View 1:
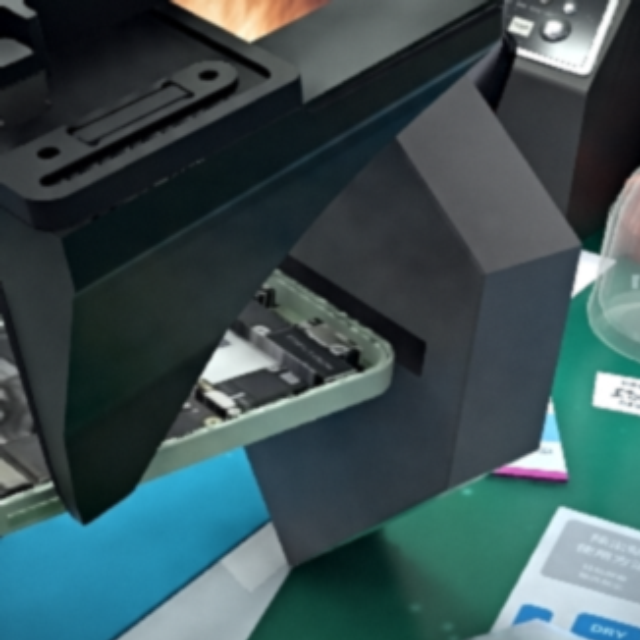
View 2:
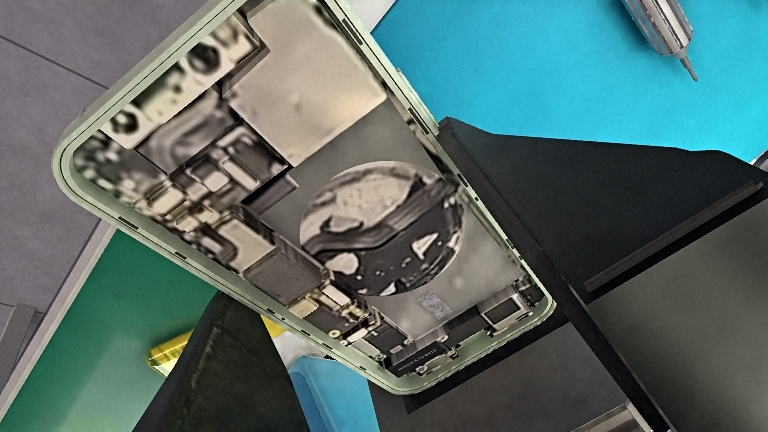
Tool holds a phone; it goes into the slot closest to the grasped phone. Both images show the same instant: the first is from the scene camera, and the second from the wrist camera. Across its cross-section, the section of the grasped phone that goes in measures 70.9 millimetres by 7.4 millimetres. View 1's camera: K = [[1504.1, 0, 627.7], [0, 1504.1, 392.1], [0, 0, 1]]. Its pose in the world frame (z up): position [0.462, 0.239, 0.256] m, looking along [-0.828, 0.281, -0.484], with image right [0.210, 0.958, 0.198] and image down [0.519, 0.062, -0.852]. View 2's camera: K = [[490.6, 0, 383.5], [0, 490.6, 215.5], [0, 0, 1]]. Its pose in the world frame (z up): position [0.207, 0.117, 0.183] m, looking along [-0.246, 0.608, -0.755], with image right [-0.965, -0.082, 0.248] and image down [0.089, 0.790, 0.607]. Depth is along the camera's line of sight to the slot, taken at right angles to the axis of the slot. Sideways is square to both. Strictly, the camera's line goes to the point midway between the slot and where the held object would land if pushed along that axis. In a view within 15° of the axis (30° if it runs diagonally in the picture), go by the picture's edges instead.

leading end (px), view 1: (313, 305)
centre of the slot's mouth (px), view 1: (320, 293)
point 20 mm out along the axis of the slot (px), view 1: (254, 312)
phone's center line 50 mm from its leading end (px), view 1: (137, 357)
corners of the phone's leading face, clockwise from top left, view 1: (237, 241), (398, 346), (393, 373), (234, 267)
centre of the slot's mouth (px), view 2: (483, 357)
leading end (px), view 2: (478, 349)
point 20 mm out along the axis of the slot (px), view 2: (461, 335)
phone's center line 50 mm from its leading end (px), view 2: (411, 289)
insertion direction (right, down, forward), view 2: [0.53, 0.57, 0.63]
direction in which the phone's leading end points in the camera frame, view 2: [0.54, 0.55, 0.63]
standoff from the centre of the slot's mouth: 2.3 mm
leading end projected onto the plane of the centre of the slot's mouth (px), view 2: (480, 352)
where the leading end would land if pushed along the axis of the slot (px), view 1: (320, 303)
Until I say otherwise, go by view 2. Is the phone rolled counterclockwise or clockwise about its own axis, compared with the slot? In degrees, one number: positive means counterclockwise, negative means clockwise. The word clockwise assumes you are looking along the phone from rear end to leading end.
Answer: -1
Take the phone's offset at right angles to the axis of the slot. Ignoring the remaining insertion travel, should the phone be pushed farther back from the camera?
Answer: No.
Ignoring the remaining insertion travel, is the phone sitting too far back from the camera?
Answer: Yes.
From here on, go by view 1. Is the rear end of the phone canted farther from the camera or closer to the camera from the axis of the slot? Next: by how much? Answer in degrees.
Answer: closer, 1°
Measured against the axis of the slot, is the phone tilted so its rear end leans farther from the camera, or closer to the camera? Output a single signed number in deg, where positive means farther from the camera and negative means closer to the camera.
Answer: -1
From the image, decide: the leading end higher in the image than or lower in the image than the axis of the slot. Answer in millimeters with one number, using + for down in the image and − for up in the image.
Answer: 2.2
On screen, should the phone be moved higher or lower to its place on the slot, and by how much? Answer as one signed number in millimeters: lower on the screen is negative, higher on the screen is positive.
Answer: +2.2 mm
